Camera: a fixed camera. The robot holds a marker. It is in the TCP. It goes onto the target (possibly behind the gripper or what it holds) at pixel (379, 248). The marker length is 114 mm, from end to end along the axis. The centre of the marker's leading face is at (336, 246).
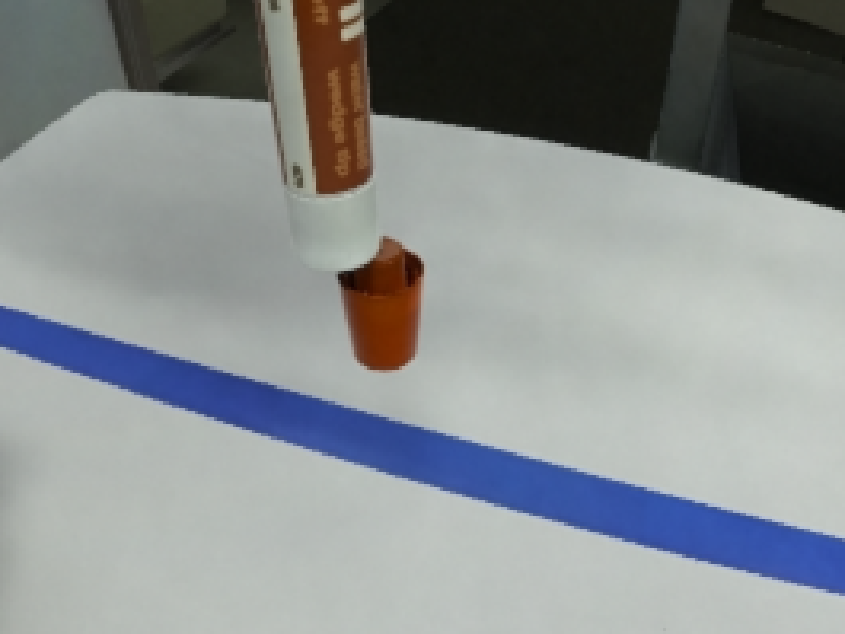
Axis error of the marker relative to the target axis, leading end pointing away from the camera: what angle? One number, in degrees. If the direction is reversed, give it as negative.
0
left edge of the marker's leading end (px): (293, 250)
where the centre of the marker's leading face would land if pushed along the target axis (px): (337, 255)

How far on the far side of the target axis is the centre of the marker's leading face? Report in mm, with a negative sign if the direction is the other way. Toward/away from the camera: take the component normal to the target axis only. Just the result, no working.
-1
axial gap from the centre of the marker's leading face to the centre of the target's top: 2 mm

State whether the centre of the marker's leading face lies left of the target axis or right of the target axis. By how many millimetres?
8 mm left

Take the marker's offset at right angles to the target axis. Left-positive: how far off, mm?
8 mm
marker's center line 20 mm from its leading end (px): (326, 158)
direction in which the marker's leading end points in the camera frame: [0.07, 0.71, 0.70]
